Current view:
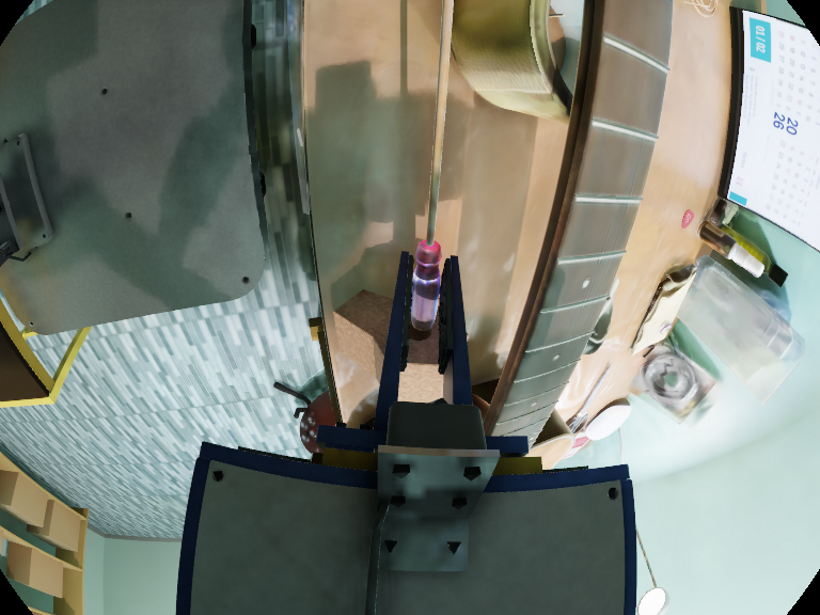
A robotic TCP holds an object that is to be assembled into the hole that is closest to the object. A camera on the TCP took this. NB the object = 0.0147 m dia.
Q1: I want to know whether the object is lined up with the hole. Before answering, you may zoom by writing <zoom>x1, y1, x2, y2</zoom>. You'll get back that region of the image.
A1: <zoom>340, 240, 470, 370</zoom>
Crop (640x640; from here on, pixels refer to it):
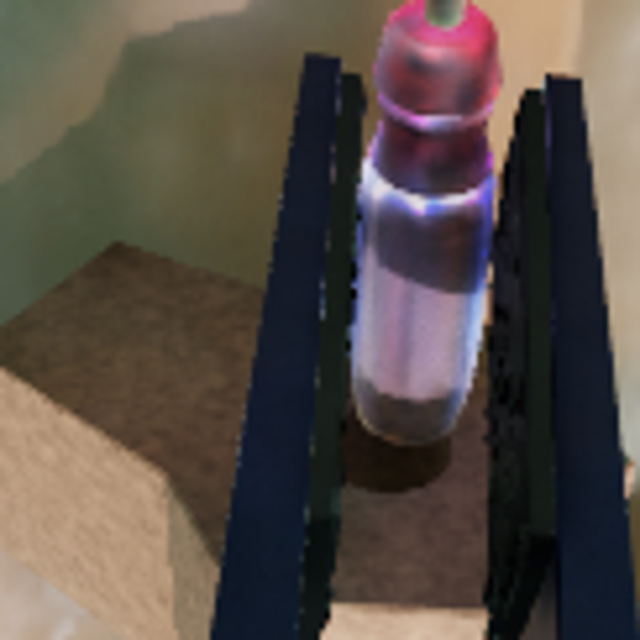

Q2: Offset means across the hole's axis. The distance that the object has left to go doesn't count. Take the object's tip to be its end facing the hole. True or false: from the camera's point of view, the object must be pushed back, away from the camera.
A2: False

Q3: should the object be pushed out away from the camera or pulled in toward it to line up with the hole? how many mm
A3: pulled in toward the camera, 6 mm

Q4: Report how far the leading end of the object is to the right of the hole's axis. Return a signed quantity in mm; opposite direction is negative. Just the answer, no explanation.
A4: 2

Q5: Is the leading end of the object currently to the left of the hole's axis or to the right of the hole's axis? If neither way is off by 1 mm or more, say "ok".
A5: right

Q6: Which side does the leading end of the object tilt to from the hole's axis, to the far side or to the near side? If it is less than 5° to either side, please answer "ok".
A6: far side

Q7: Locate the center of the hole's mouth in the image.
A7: [387, 447]

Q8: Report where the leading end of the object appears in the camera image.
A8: [407, 412]

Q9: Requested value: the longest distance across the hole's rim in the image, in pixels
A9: 131 px

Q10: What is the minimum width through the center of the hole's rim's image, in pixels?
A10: 88 px

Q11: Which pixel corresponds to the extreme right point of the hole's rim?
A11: [453, 451]

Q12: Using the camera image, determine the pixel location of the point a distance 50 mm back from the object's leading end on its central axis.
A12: [438, 77]

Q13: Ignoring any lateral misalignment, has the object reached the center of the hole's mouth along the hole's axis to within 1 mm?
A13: yes

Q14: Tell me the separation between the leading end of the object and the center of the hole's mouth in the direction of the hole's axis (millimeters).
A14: 1 mm

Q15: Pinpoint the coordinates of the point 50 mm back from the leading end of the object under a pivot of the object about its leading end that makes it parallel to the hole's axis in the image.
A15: [427, 42]

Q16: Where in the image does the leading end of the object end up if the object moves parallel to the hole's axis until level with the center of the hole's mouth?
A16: [407, 417]
